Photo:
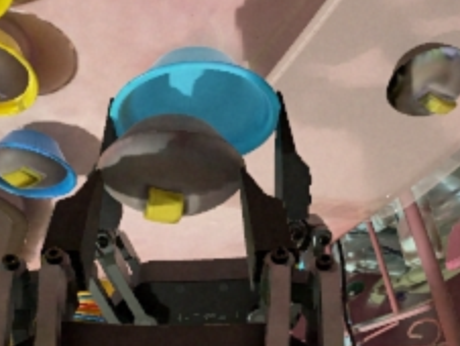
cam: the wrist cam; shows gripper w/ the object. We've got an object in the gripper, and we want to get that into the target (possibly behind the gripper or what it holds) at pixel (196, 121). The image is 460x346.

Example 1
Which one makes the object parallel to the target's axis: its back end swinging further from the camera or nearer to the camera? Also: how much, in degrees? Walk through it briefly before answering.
If it were straight, the object would be seen about 55° from end-on
It's seen about 54° from end-on
Its back end leans 55 - 54 = 1° nearer to the camera, so its leading end points further from the camera
Answer: 1° further
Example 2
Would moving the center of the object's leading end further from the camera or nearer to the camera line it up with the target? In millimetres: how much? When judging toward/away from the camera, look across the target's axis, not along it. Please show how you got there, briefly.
Leading end at x=172, y=140, target at x=196, y=121
Gap along the axis ≈ 7.3 mm
Pushed straight in, it lands at x=172, y=127
Its miss has a component of 5.3 px further from the camera
Scale that way ≈ 1.31 px/mm
Offset = 5.3 / 1.31 = 4.0 mm
Answer: 4.0 mm nearer
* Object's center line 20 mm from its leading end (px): x=172, y=178
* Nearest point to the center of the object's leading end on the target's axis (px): x=197, y=135
